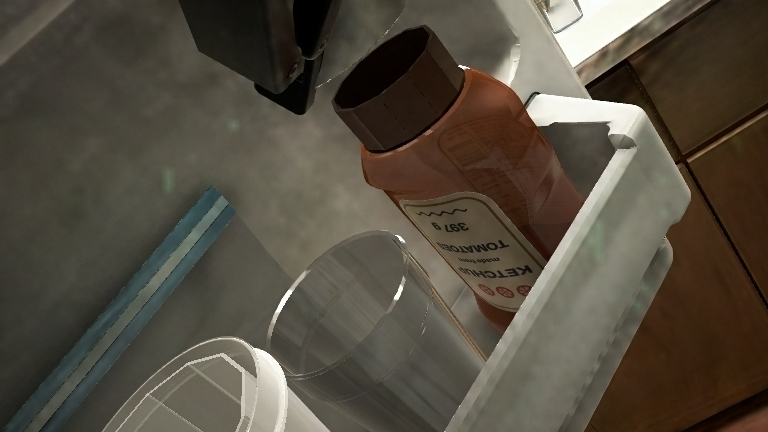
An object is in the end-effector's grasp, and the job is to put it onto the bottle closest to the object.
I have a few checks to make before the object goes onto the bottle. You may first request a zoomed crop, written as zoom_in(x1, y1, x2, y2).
zoom_in(250, 0, 470, 220)
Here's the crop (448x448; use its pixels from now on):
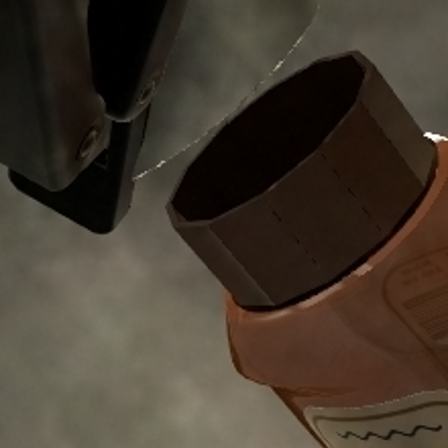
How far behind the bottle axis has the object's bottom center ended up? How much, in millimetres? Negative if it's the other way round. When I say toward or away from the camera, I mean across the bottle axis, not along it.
0
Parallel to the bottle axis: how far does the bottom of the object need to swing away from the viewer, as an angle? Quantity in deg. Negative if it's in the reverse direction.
0.9
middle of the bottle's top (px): (265, 136)
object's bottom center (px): (201, 85)
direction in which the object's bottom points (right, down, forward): [0.60, 0.66, 0.45]
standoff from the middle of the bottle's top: 15 mm
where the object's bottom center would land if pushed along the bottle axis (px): (252, 148)
